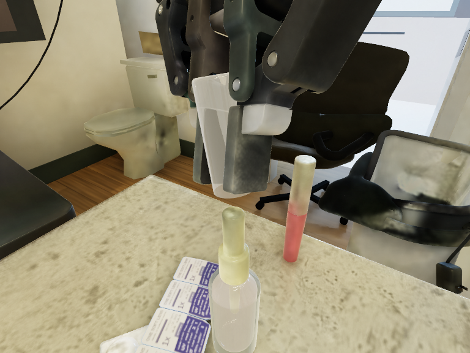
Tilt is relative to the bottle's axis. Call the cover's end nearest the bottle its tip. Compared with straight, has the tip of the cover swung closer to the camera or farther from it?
closer

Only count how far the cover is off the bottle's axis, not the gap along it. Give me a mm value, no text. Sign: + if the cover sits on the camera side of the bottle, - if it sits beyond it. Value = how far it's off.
-2.0

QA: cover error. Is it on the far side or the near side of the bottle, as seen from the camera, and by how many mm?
Far side, 2.0 mm

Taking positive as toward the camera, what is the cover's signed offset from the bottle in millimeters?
-2.0 mm

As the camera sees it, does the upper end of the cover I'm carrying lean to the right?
No
